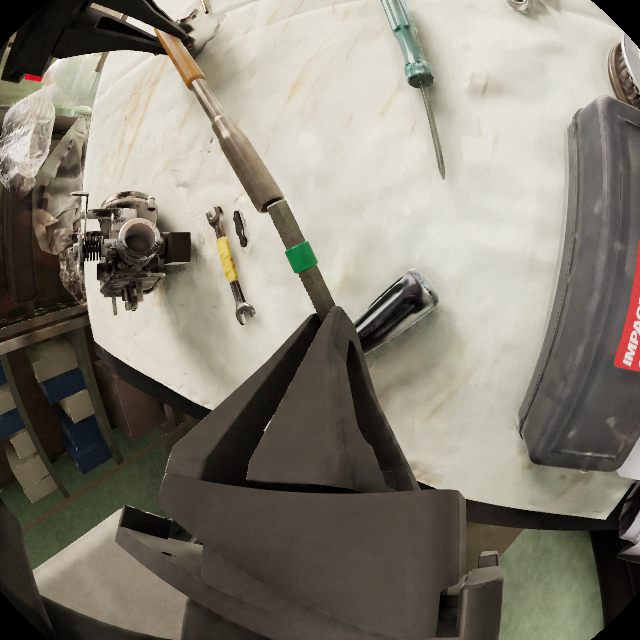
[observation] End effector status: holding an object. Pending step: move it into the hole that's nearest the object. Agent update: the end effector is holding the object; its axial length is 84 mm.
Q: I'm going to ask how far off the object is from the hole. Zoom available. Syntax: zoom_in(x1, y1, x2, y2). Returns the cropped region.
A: zoom_in(230, 160, 350, 280)
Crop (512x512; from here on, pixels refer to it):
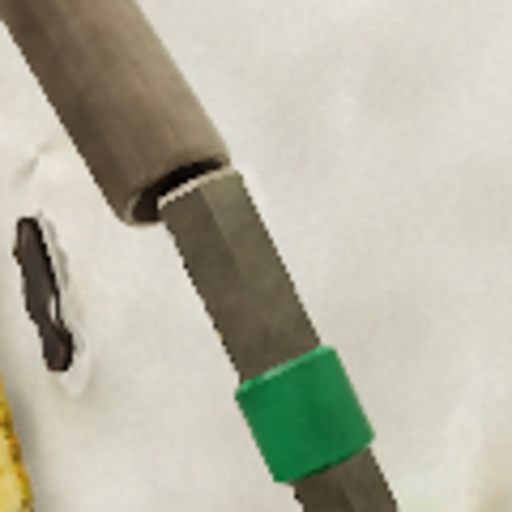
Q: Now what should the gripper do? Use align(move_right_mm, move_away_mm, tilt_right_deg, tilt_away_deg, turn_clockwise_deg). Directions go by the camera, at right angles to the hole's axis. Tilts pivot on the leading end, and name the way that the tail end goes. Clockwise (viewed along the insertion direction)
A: align(-1.6, 2.0, 5, -14, 0)
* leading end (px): (195, 185)
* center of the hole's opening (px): (178, 191)
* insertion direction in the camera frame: [-0.50, -0.86, -0.03]
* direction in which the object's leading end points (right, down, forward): [-0.42, -0.87, -0.27]
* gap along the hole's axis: 1.2 mm
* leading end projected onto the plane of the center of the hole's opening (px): (188, 175)
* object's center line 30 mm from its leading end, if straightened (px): (360, 463)
